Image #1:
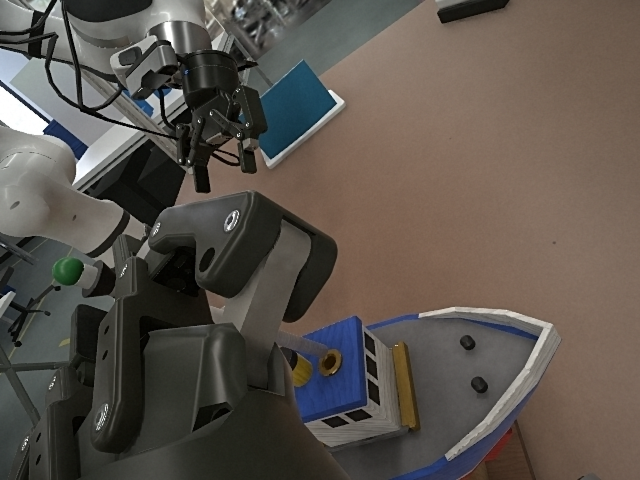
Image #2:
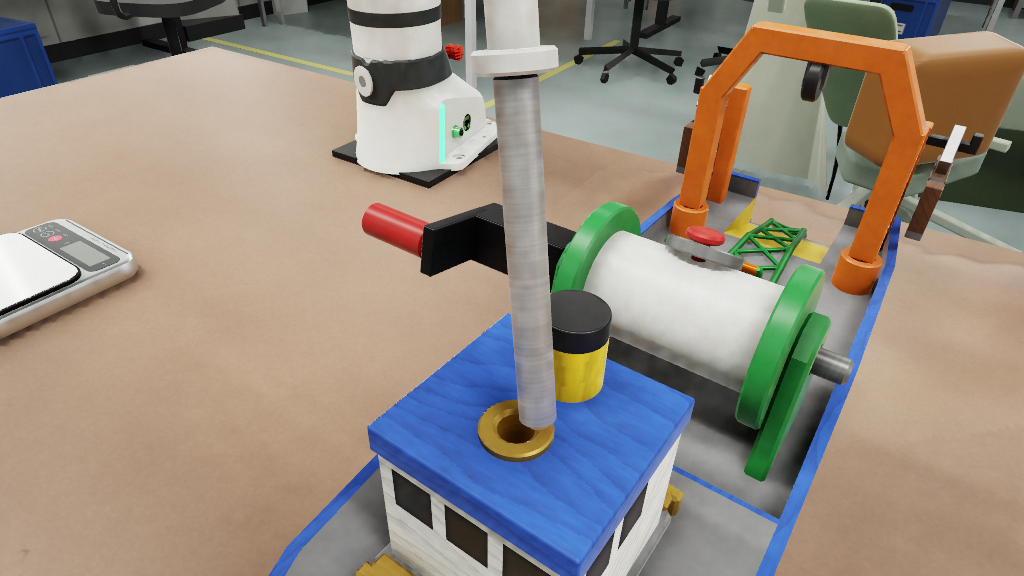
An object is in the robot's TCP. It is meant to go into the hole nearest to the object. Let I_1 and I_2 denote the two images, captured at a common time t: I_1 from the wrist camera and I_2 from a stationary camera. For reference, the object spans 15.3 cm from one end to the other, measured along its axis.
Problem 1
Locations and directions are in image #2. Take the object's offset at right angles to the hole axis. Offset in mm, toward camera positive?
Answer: 2.2 mm

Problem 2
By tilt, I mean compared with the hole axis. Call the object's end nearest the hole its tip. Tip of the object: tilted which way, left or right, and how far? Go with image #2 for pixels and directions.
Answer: 6° to the right

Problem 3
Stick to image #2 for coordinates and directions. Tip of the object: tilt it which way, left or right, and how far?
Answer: 6° to the left

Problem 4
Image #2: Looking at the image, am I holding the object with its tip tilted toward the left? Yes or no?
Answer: No

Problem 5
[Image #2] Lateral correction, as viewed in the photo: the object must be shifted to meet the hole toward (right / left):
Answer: Left

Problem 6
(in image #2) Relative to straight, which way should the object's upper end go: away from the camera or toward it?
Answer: Its upper end should go toward the camera.

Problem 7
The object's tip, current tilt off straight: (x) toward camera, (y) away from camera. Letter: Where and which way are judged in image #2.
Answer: x
